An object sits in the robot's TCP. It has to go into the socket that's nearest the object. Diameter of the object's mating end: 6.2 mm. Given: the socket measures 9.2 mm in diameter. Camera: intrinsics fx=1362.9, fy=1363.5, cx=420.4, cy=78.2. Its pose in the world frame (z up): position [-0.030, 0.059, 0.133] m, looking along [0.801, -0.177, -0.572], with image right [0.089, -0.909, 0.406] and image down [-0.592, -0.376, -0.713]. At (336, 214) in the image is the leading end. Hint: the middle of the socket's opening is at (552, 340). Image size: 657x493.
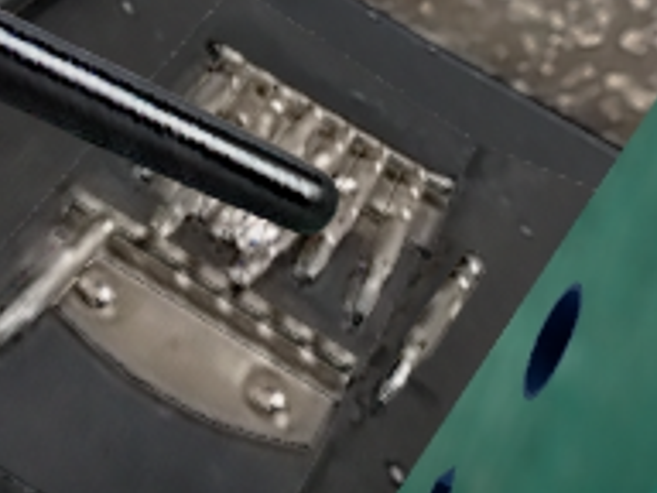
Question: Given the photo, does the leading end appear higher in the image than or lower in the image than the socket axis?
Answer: higher
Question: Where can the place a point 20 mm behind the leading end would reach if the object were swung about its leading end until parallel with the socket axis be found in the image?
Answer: (104, 103)
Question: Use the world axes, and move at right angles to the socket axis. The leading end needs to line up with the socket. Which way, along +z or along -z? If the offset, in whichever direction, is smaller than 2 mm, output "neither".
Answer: -z
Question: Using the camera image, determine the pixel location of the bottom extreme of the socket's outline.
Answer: (528, 393)
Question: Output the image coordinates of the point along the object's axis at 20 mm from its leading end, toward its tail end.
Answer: (104, 105)
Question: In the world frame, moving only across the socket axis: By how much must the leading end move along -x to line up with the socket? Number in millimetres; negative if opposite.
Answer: -0.2
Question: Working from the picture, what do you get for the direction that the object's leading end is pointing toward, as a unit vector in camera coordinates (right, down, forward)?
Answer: [0.90, 0.43, 0.07]
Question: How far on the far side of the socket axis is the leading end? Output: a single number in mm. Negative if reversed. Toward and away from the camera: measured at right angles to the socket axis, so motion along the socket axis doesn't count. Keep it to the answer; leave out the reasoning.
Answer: -1.8
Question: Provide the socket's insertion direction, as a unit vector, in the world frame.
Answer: [-0.11, -0.99, 0.00]
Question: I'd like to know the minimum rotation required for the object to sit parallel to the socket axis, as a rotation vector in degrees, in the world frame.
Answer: [1, 0, 0]
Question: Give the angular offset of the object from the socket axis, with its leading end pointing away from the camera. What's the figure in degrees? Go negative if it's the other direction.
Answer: -1
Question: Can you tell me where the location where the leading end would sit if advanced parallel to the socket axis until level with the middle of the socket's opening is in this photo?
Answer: (566, 324)
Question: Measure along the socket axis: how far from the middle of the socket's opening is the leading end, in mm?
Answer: 20.4 mm
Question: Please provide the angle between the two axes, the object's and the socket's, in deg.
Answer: 1°
